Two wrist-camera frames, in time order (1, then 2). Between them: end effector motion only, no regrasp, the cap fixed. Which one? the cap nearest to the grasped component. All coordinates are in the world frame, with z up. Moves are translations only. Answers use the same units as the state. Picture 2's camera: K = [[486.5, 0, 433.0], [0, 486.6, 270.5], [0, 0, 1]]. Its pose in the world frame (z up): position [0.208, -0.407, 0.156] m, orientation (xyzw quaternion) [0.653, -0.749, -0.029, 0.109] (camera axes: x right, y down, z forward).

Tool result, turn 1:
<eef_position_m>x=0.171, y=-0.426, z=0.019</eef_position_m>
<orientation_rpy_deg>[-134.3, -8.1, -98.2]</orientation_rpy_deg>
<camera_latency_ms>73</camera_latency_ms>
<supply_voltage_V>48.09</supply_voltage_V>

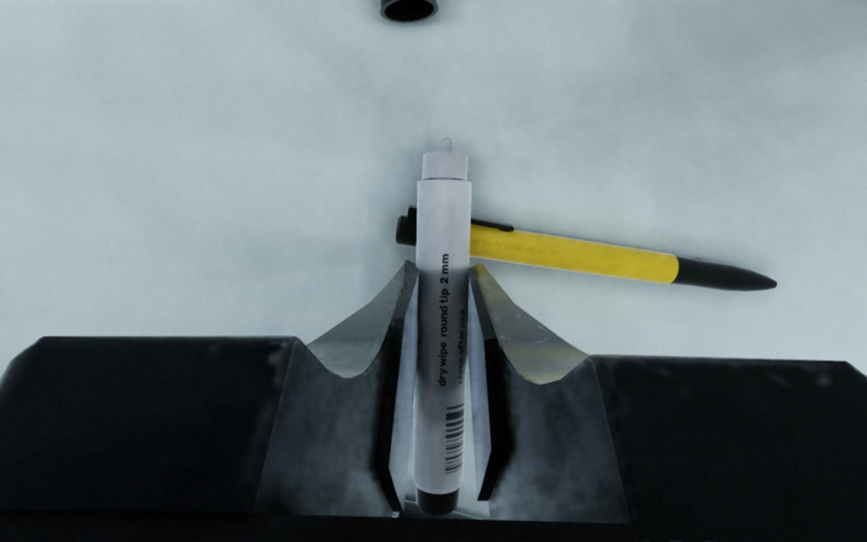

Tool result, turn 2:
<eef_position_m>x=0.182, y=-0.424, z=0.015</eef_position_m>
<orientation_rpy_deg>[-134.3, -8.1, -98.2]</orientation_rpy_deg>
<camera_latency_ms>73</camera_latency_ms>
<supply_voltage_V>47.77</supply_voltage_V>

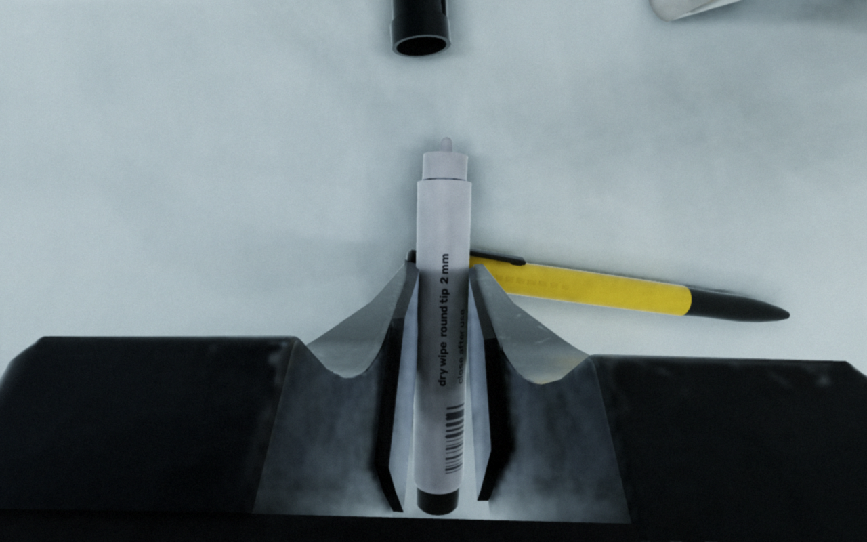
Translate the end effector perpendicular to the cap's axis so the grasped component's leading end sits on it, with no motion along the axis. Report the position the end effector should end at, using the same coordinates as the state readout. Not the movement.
x=0.182, y=-0.419, z=0.016
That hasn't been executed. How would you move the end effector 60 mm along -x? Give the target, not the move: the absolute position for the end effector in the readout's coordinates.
x=0.122, y=-0.424, z=0.015
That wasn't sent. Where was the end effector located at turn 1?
x=0.171, y=-0.426, z=0.019
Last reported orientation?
[-134.3, -8.1, -98.2]
